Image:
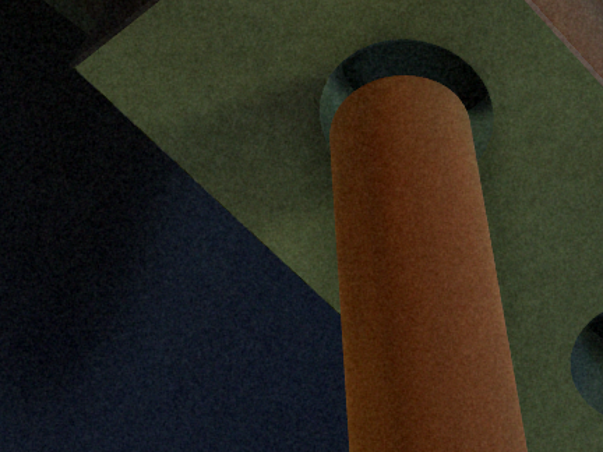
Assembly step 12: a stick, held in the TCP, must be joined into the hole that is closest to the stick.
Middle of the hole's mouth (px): (406, 116)
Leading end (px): (400, 130)
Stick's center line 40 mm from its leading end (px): (436, 401)
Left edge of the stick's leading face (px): (329, 124)
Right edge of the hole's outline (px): (492, 134)
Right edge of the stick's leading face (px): (468, 135)
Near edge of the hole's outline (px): (423, 41)
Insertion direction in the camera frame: [-0.04, -0.46, 0.89]
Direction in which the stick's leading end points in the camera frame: [-0.21, -0.57, 0.79]
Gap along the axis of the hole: 3.6 mm
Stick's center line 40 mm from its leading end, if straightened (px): (350, 358)
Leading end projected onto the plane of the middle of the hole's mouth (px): (403, 113)
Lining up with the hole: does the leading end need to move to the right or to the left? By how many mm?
Right, 0.4 mm
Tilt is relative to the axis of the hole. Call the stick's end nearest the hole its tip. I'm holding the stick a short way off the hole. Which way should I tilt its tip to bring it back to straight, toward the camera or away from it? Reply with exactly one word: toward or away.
away
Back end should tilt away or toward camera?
toward
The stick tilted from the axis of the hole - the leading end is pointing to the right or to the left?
Left
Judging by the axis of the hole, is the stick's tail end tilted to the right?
Yes
